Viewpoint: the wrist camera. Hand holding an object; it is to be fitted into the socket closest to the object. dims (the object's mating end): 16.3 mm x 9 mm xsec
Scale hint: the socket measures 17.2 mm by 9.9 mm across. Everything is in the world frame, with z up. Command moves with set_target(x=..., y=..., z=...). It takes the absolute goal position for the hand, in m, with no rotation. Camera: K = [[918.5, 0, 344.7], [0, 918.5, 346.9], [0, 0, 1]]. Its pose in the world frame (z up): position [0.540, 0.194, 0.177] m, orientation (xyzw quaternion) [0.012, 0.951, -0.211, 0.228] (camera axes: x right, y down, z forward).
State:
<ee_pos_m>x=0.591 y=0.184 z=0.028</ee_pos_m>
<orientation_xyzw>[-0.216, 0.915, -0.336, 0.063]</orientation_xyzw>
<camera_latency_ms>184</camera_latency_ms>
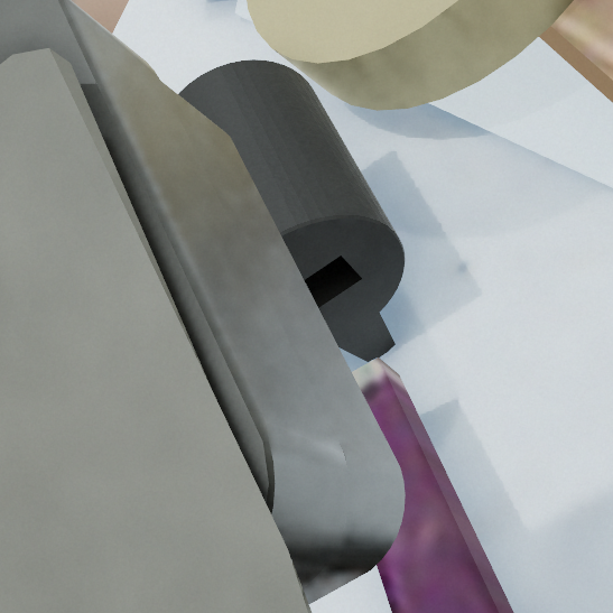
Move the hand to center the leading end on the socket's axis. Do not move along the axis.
set_target(x=0.589, y=0.183, z=0.037)
